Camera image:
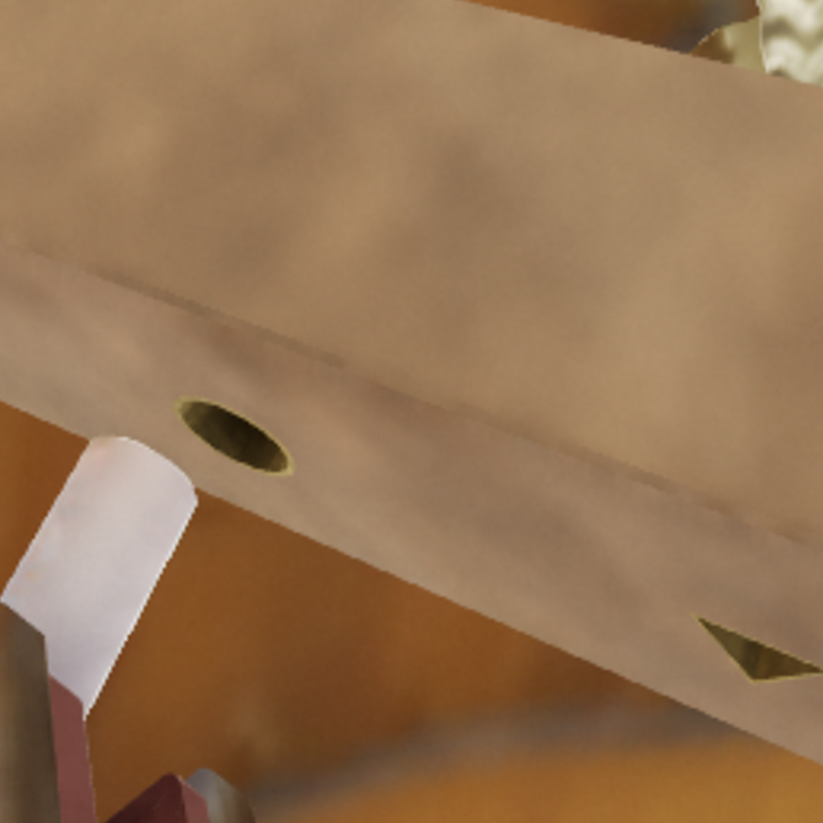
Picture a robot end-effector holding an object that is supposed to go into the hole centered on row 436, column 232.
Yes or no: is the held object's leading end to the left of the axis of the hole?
yes

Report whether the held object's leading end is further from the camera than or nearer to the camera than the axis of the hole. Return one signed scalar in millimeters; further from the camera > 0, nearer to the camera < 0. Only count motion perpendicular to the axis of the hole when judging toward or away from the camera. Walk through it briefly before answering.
Leading end at [146, 465], hole at [232, 436]
Gap along the axis ≈ 8.4 mm
Pushed straight in, it lands at [210, 348]
Its miss has a component of 65.1 px nearer to the camera
Scale that way ≈ 5.31 px/mm
Offset = 65.1 / 5.31 = 12.3 mm
Answer: -12.3

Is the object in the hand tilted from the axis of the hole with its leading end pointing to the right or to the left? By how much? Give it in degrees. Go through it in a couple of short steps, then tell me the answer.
Leading end at [146, 465]
10 mm back along its center line: [62, 619]
If it were straight, that would be at [62, 619]
The difference has a component of 0.5 px to the left
At about 17.98 px/mm, that's 0.5 / 17.98 = 0.0 mm
Its back end leans asin(0.0 / 10) = 0° that way
Answer: 0°

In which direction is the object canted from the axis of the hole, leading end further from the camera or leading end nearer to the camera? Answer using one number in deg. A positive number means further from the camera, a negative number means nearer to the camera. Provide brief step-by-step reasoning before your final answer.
If it were straight, the object would be seen about 73° from end-on
It's seen about 73° from end-on
Its back end leans 73 - 73 = 0°
Answer: 0

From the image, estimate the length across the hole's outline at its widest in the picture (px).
123 px

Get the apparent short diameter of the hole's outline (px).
40 px

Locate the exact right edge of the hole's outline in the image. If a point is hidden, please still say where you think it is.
[287, 468]

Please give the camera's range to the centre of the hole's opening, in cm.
10.8 cm

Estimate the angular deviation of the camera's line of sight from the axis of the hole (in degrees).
71°
